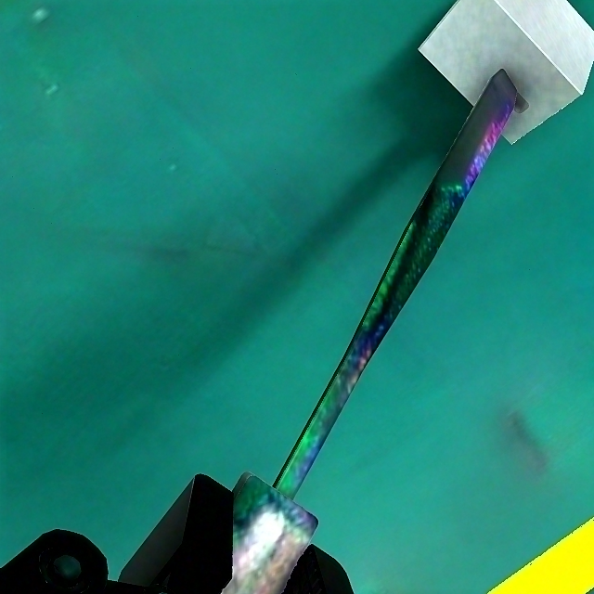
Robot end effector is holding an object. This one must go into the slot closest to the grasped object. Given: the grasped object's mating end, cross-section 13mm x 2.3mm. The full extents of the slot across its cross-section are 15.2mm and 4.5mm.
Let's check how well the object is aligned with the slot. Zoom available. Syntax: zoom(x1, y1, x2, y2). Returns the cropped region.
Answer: zoom(400, 0, 580, 180)
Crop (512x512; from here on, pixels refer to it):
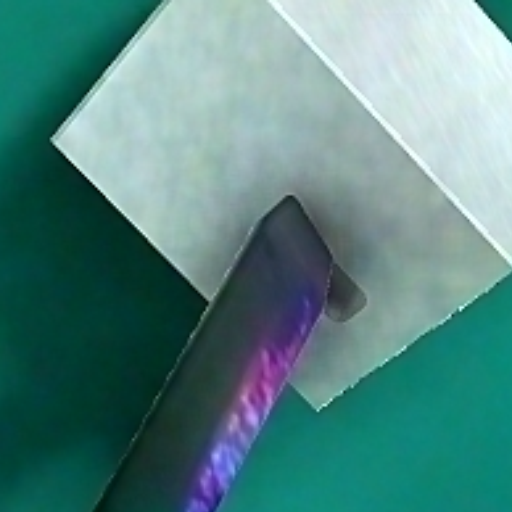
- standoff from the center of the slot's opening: 1 mm
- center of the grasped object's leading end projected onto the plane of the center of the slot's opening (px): x=309, y=227
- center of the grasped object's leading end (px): x=307, y=231

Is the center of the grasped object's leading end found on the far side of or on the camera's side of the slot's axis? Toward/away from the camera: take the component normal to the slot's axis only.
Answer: camera's side
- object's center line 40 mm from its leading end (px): x=196, y=434
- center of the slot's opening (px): x=312, y=270

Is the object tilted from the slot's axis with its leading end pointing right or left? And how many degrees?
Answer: 0°

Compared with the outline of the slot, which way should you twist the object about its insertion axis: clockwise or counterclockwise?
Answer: Twist it counterclockwise.

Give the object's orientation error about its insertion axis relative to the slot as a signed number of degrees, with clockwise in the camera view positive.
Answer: 11°
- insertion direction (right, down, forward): [0.50, -0.72, 0.48]
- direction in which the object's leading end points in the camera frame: [0.51, -0.75, 0.42]

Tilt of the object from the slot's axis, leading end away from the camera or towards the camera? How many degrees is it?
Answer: towards, 4°

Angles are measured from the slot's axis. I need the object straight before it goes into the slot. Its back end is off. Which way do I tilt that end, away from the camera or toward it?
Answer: Toward the camera.
